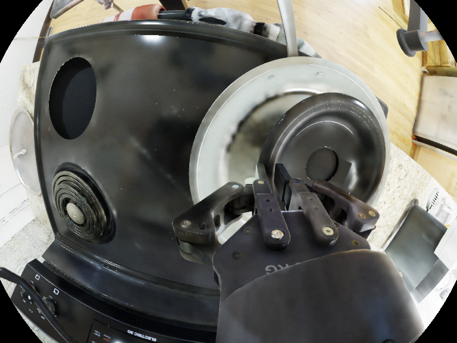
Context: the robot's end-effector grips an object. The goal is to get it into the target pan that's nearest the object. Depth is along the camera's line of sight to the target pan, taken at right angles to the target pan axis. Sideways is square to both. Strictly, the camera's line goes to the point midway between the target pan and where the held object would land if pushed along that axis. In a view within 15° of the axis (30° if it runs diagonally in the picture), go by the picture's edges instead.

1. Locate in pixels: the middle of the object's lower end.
(321, 164)
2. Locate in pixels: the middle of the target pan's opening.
(313, 177)
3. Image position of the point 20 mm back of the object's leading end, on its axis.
(328, 170)
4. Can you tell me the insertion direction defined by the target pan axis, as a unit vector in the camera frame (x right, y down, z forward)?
[-0.01, -0.35, 0.94]
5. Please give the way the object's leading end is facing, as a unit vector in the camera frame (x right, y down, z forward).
[-0.02, -0.37, 0.93]
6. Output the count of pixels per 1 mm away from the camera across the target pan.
0.6
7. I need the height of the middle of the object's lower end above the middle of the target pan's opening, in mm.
1.7
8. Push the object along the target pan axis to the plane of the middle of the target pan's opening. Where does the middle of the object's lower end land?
(320, 164)
